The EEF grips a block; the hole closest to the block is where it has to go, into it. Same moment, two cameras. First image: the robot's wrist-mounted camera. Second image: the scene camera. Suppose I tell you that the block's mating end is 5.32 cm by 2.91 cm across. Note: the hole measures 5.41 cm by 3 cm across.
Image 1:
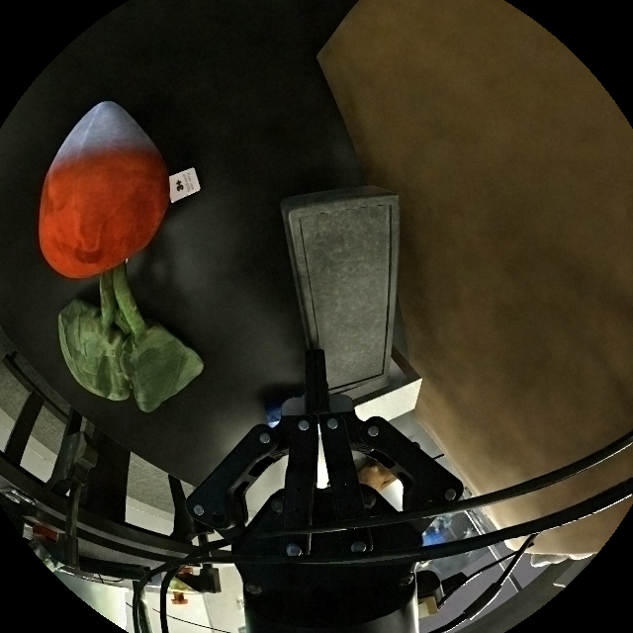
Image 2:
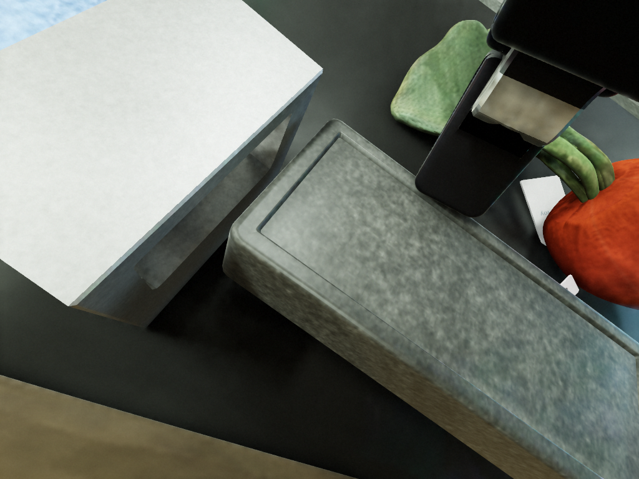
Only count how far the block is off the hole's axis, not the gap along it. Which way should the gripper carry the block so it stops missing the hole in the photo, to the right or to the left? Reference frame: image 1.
It should carry it to the right.

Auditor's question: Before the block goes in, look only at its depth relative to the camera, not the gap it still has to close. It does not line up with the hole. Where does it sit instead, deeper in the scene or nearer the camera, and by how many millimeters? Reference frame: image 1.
Nearer the camera, 3.4 mm

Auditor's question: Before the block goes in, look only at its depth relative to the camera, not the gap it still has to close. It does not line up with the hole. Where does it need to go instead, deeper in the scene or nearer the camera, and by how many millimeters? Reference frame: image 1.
Deeper in the scene, 3.4 mm

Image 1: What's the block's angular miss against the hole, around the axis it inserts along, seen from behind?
5 degrees clockwise

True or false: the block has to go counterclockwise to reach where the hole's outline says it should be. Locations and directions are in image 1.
True.

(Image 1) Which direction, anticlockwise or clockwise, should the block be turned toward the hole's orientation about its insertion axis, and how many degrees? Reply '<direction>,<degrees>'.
anticlockwise,5

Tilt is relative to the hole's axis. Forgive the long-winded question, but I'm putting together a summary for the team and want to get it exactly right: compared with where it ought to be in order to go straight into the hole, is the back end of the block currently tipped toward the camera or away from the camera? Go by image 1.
Toward
